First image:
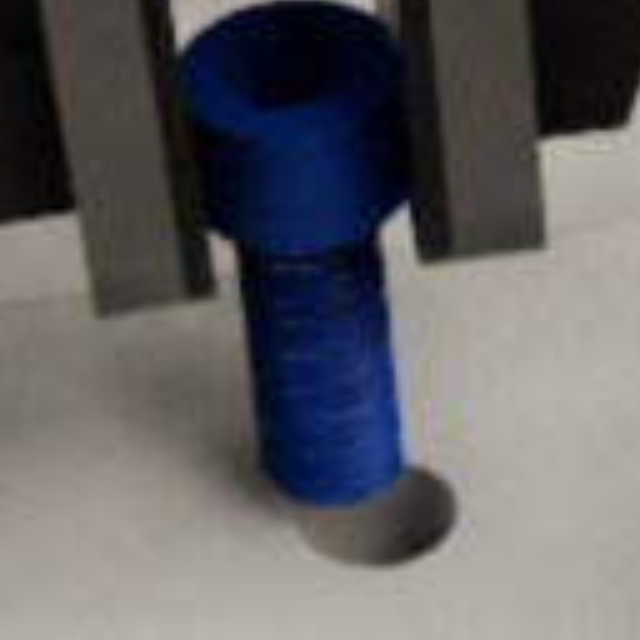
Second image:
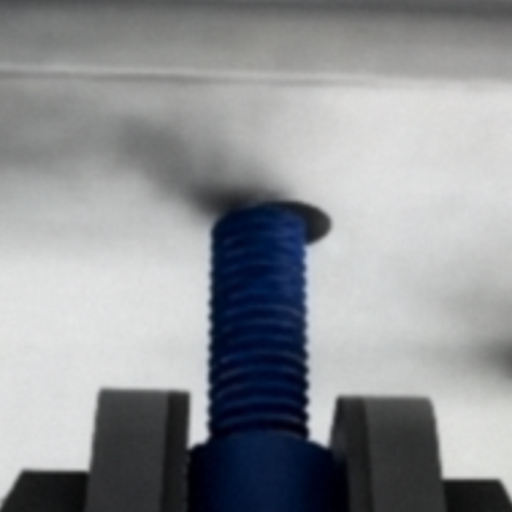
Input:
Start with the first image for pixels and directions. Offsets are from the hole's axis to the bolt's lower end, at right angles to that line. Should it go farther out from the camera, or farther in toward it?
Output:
Farther in toward the camera, 2.7 mm.
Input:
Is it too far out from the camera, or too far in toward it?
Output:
Too far out from the camera, 2.7 mm.
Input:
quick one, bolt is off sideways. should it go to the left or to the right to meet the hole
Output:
to the right
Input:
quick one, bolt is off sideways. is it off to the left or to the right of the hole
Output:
to the left
